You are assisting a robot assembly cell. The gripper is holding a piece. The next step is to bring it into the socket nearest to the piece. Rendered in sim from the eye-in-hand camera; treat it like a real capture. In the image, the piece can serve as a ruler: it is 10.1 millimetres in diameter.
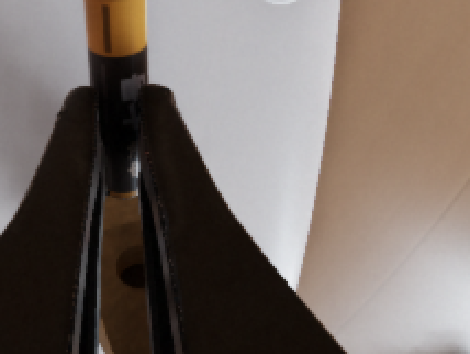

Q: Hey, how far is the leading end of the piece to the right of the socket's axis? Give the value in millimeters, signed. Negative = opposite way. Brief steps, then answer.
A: Leading end at (123, 183), socket at (139, 266)
Gap along the axis ≈ 28.1 mm
Pushed straight in, it lands at (128, 234)
Its miss has a component of 9.2 px to the left
Scale that way ≈ 4.42 px/mm
Offset = 9.2 / 4.42 = 2.1 mm
So: -2.1
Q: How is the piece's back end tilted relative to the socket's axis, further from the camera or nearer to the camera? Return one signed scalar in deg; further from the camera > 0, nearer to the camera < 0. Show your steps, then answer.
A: If it were straight, the piece would be seen about 26° from end-on
It's seen about 46° from end-on
Its back end leans 46 - 26 = 20° further from the camera, so its leading end points nearer to the camera
So: +20
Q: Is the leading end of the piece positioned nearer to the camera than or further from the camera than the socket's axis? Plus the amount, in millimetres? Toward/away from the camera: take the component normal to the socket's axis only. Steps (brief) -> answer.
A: Leading end at (123, 183), socket at (139, 266)
Gap along the axis ≈ 28.1 mm
Pushed straight in, it lands at (128, 234)
Its miss has a component of 33.0 px further from the camera
Scale that way ≈ 3.89 px/mm
Offset = 33.0 / 3.89 = 8.5 mm
So: 8.5 mm further
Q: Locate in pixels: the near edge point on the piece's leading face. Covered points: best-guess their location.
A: (125, 201)
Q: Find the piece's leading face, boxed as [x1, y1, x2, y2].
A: [97, 166, 150, 200]
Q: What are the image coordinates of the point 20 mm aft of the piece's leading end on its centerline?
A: (120, 102)
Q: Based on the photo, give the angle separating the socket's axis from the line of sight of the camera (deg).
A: 18
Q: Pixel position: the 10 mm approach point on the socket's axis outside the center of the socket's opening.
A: (139, 252)
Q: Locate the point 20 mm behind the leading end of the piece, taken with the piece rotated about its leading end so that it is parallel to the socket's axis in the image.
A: (119, 131)
